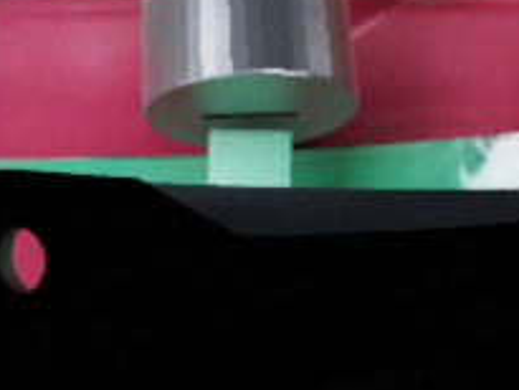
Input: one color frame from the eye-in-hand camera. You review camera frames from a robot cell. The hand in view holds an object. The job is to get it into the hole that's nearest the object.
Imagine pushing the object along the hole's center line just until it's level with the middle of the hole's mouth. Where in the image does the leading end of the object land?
(250, 122)

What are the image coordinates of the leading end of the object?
(250, 130)

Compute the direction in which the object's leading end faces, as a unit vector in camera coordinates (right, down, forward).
[0.03, -0.90, 0.44]

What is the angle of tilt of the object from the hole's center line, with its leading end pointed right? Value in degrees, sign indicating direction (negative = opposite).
4

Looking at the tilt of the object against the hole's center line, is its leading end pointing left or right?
right

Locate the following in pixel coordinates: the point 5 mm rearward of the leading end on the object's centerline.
(250, 154)

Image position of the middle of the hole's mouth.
(251, 115)

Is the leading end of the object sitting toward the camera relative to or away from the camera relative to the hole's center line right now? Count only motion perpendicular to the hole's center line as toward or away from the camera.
away

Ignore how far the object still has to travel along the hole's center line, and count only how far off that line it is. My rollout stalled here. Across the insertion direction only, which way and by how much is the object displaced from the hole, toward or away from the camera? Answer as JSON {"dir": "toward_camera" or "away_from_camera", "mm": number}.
{"dir": "away_from_camera", "mm": 4}

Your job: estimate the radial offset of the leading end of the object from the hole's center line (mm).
4 mm
